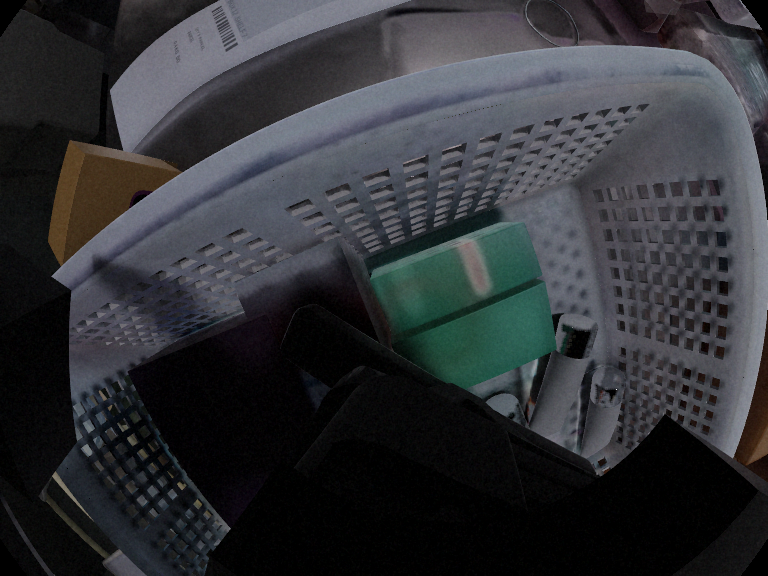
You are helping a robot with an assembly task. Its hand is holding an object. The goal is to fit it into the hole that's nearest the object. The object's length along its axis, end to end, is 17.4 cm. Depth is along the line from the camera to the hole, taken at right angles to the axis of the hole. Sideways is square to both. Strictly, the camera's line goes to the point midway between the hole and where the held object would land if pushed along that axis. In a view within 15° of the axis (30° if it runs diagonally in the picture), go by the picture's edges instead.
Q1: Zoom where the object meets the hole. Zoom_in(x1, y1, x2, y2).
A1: zoom_in(40, 120, 430, 510)
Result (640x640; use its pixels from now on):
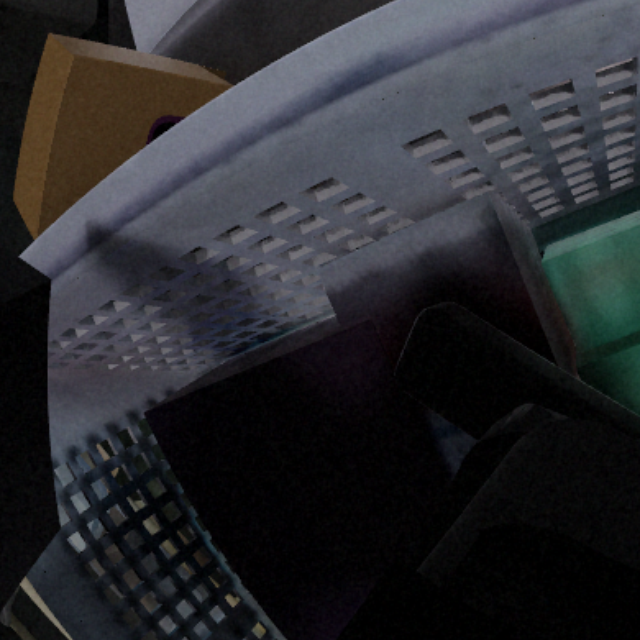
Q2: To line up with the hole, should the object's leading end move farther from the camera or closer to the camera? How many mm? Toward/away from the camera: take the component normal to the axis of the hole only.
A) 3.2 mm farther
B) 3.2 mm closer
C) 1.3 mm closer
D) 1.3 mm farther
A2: B
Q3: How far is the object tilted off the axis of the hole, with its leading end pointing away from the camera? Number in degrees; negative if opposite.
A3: 0
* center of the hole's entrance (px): (167, 157)
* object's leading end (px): (414, 338)
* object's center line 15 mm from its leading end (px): (465, 372)
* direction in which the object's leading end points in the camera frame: [-0.86, -0.49, 0.16]
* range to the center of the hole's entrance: 19.1 cm
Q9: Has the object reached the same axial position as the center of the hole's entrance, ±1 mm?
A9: no
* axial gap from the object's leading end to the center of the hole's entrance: 110.5 mm
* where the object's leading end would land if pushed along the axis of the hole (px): (175, 158)
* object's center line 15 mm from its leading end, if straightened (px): (465, 371)
